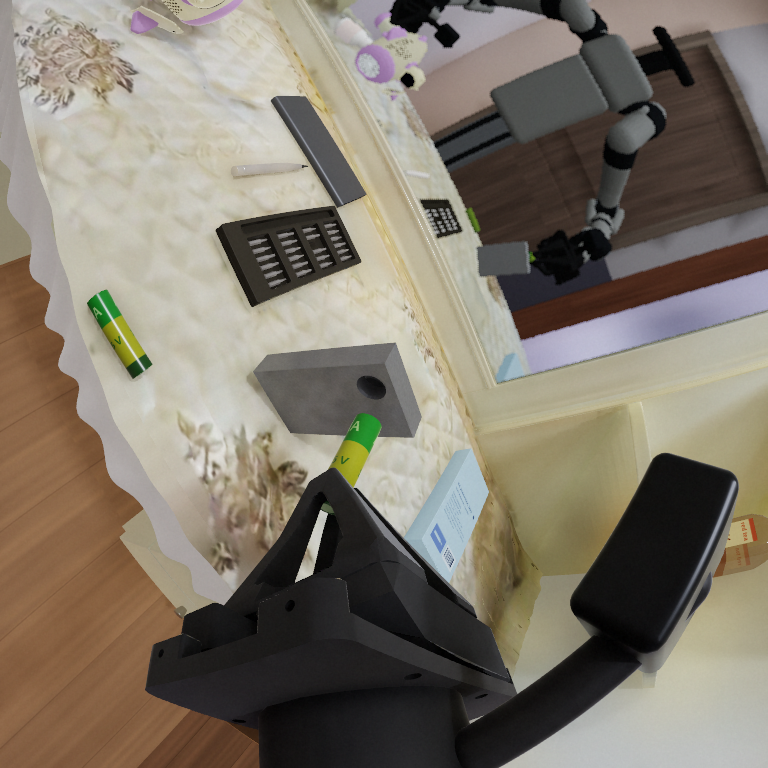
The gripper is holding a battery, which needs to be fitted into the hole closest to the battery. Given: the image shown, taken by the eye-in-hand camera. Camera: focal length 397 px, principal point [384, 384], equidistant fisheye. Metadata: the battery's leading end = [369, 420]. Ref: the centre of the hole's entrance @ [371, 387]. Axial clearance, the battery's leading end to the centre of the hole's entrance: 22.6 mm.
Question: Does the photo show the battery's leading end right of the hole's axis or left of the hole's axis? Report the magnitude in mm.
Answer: Right, 6.8 mm
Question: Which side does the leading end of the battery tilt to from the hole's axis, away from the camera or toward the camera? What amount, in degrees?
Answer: Toward, 5 deg
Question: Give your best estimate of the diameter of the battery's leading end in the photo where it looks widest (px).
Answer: 28 px
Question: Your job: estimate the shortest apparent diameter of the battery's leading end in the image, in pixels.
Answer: 16 px
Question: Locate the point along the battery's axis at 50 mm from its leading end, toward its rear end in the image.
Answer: [326, 506]
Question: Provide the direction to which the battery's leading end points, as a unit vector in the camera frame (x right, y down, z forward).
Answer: [0.35, -0.69, 0.64]
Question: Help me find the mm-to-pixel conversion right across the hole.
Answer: 1.9
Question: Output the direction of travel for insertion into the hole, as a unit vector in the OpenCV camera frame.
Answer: [0.32, -0.64, 0.70]
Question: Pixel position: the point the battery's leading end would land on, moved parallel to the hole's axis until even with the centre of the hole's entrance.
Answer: [384, 390]
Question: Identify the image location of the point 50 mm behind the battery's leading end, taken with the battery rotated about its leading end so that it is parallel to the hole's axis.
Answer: [328, 503]
